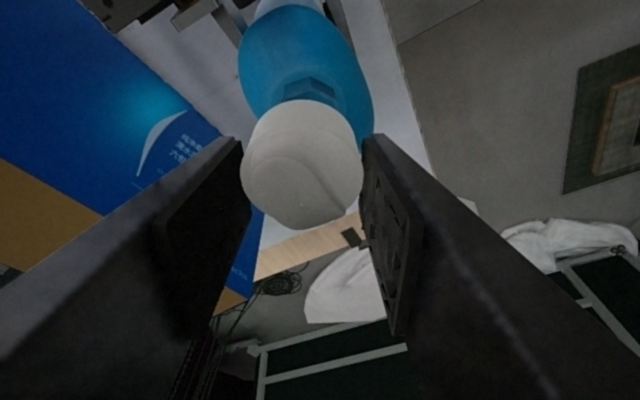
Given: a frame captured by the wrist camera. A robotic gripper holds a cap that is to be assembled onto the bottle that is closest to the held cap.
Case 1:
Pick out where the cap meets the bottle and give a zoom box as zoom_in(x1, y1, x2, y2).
zoom_in(200, 30, 440, 270)
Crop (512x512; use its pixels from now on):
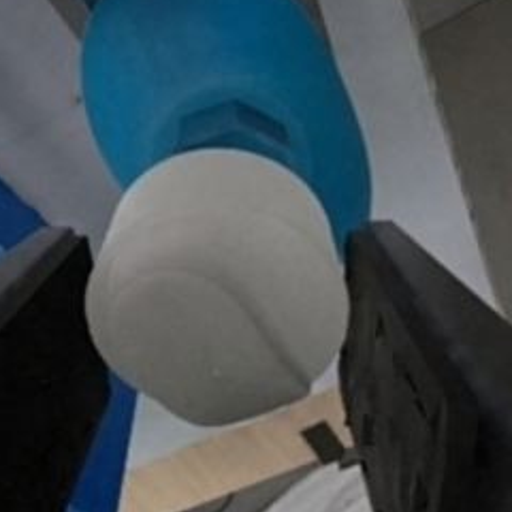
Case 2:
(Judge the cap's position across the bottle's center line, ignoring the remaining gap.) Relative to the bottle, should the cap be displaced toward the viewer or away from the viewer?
Away from the viewer
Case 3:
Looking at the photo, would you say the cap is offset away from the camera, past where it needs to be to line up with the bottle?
No
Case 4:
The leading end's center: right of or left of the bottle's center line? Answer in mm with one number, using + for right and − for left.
-1.8
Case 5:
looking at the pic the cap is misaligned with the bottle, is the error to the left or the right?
to the left
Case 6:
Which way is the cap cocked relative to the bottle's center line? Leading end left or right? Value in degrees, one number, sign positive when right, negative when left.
2
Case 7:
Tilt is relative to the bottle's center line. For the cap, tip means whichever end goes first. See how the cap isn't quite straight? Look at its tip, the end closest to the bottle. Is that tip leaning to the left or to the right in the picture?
Right
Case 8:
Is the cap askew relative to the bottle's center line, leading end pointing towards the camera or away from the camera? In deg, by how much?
Towards, 2°
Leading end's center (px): (221, 256)
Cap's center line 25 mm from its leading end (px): (215, 376)
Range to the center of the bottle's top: 11.1 cm
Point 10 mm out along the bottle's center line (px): (232, 224)
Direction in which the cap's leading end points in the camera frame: [-0.01, -0.67, 0.75]
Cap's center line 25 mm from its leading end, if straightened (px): (223, 370)
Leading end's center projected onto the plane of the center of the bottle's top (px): (220, 186)
